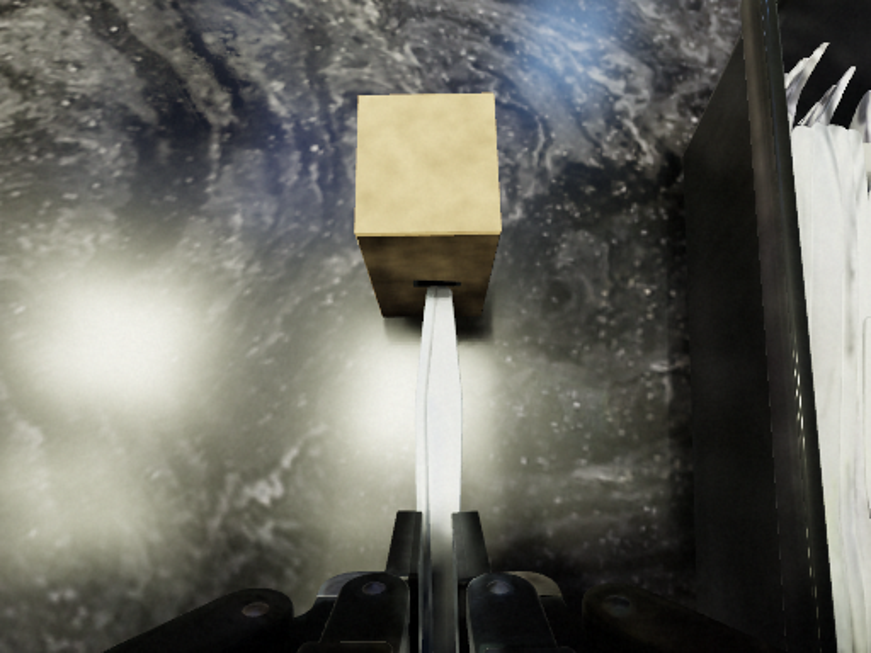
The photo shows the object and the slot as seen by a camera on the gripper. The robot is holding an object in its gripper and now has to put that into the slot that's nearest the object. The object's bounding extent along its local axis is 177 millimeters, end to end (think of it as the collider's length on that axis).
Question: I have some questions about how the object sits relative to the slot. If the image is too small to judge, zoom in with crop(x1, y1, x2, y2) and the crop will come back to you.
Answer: crop(340, 250, 520, 430)
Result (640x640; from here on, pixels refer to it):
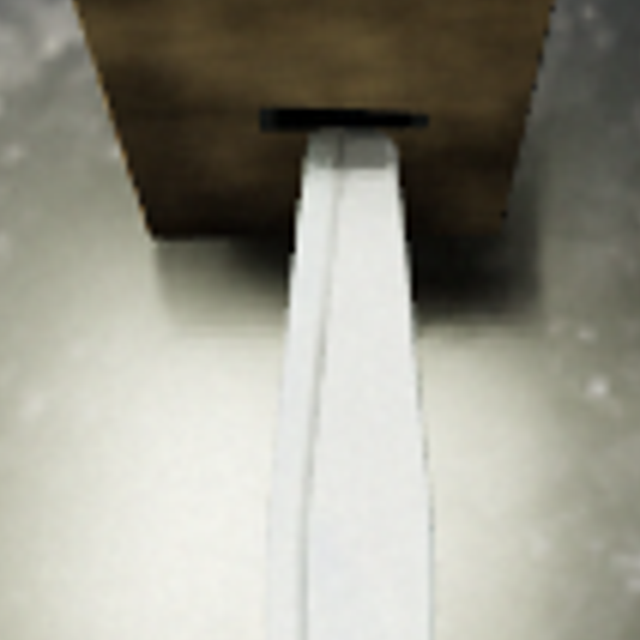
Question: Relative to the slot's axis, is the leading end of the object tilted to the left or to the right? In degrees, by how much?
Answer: right, 1 degree
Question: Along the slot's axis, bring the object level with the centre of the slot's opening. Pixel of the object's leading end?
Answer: (351, 121)
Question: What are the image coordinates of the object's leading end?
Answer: (351, 131)
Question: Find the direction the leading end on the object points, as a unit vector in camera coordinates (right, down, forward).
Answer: [0.01, -0.90, 0.43]
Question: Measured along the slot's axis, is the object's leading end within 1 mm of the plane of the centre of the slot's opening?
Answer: yes
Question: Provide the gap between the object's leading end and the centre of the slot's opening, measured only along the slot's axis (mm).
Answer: 0.8 mm
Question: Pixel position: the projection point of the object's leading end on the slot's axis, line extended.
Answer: (344, 127)
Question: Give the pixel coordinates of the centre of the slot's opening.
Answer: (344, 118)
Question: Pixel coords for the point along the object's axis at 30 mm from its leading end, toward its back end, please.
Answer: (348, 471)
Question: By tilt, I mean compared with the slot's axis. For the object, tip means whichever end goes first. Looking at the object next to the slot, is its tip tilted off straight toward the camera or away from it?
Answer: Its tip is tilted off away from the camera.
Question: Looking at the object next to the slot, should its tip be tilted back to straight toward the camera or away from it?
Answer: Its tip should be tilted back toward the camera.
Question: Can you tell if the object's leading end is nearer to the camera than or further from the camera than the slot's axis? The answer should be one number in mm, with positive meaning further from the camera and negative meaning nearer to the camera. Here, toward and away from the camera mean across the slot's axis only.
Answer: 0.8
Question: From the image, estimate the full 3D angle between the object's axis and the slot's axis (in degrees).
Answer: 9 degrees
